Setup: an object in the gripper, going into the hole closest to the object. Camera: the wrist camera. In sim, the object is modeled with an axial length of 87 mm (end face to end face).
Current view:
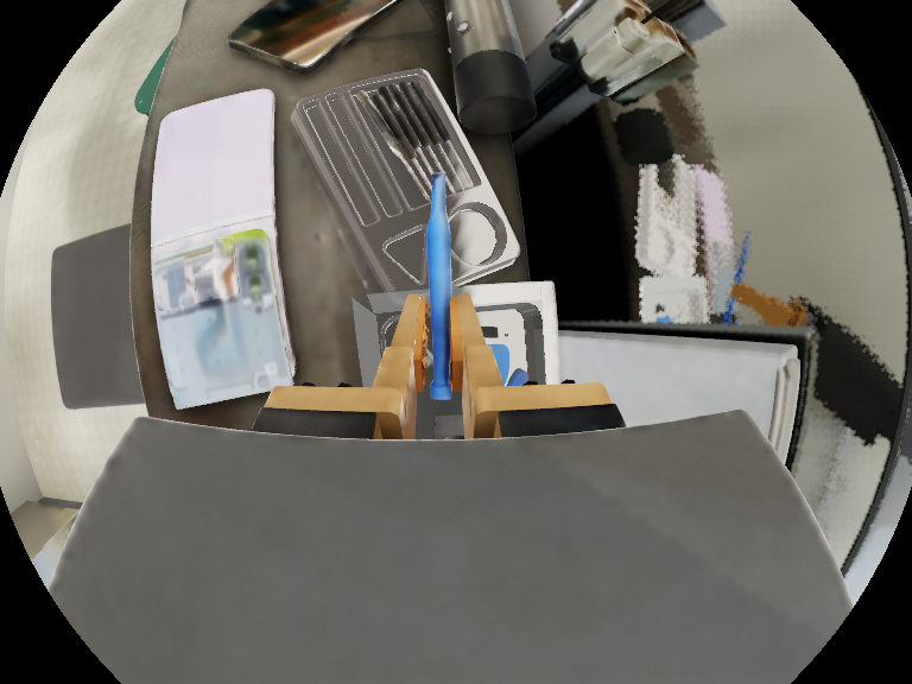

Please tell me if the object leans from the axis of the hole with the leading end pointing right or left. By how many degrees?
left, 1.3 degrees

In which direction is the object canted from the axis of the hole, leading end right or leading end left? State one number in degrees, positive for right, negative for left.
-1.3

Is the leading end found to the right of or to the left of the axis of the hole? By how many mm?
left, 5.1 mm

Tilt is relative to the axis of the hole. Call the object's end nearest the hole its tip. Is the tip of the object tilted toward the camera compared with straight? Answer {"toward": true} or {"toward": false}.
{"toward": false}

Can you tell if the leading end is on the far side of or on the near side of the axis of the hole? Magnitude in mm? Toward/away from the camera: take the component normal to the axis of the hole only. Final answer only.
near side, 0.3 mm

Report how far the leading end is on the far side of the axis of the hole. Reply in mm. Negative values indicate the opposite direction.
-0.3

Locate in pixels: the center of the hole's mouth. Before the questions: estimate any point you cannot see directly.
(455, 439)

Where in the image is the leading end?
(441, 399)

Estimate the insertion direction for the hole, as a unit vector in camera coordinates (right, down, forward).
[0.03, 0.95, 0.32]

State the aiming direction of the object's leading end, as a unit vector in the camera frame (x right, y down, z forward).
[0.00, 0.88, 0.47]

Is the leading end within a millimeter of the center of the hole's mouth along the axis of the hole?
no

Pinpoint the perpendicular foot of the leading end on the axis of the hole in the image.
(453, 399)

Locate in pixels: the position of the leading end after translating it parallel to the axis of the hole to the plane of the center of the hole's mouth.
(443, 440)

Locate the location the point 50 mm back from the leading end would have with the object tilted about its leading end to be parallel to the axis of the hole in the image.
(435, 276)
